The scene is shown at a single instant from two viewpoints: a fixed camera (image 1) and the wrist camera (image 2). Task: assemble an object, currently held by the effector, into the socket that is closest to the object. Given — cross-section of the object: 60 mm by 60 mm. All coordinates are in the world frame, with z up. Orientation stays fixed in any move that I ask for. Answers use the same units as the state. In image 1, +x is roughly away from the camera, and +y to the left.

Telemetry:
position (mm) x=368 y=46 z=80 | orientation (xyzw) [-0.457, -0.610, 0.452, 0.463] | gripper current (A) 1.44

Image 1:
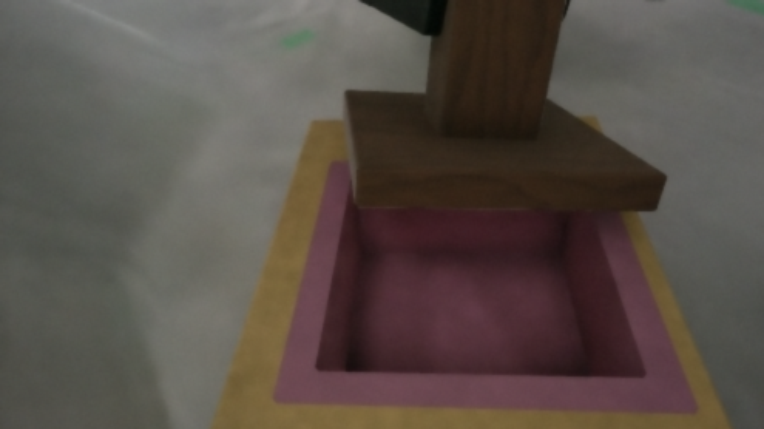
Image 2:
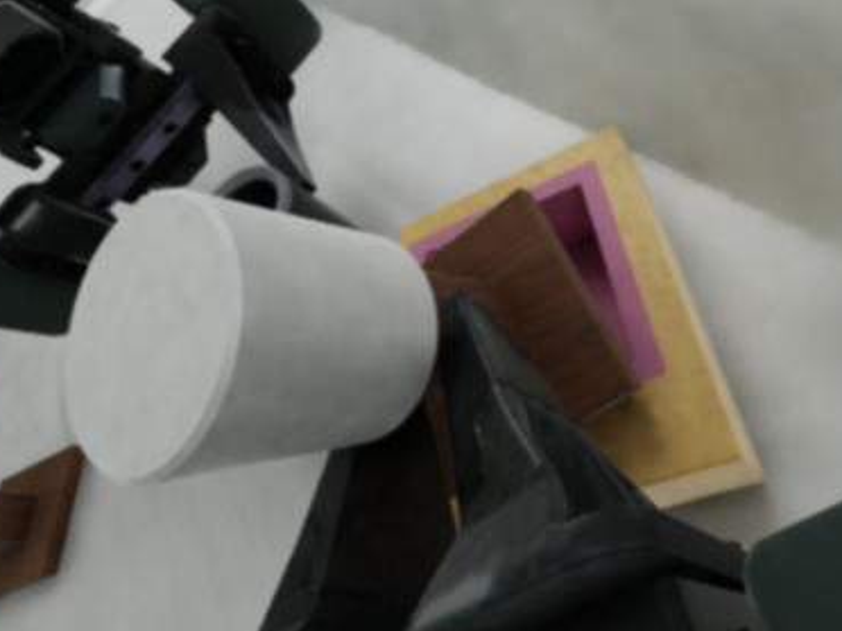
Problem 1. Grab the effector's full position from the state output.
x=368 y=46 z=80
